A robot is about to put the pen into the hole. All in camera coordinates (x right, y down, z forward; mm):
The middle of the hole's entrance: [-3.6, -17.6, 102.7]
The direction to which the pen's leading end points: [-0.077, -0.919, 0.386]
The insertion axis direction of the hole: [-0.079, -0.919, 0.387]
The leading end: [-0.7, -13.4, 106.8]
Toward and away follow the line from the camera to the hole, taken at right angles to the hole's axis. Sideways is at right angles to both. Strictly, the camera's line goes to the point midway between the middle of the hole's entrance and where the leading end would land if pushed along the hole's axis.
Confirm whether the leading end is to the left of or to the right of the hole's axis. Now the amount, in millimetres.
2.6 mm right
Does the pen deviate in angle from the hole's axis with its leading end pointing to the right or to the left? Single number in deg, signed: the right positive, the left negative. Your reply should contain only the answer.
0
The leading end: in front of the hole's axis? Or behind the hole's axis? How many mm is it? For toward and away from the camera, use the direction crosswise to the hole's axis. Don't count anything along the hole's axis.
5.4 mm behind
